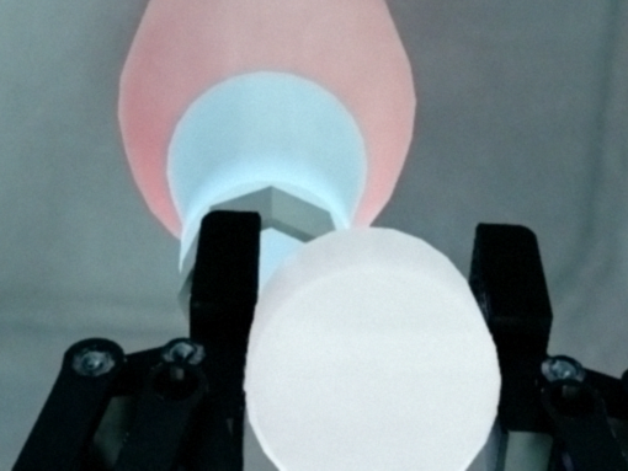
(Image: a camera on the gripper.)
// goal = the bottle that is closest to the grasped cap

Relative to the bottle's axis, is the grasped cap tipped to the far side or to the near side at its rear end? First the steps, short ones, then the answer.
Leading end at (366,341)
10 mm back along its center line: (370,368)
If it were straight, that would be at (372,379)
The difference has a component of 10.6 px to the near side
At about 7.63 px/mm, that's 10.6 / 7.63 = 1.4 mm
Its rear end leans asin(1.4 / 10) = 8° that way, so its leading end points to the far side
So: Near side
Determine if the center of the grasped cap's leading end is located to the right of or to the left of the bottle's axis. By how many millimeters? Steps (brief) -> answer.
Leading end at (366,341), bottle at (266,302)
Gap along the axis ≈ 15.0 mm
Pushed straight on, it lands at (358,292)
Its miss has a component of 92.8 px right
Scale that way ≈ 7.2 px/mm
Offset = 92.8 / 7.2 = 12.9 mm
So: Right, 12.9 mm
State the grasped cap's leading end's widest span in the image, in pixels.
235 px
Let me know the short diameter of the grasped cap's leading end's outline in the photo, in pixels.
228 px
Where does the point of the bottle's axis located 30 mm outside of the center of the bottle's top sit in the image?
(265,412)
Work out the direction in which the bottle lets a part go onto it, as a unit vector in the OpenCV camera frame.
[-0.03, -0.21, 0.98]
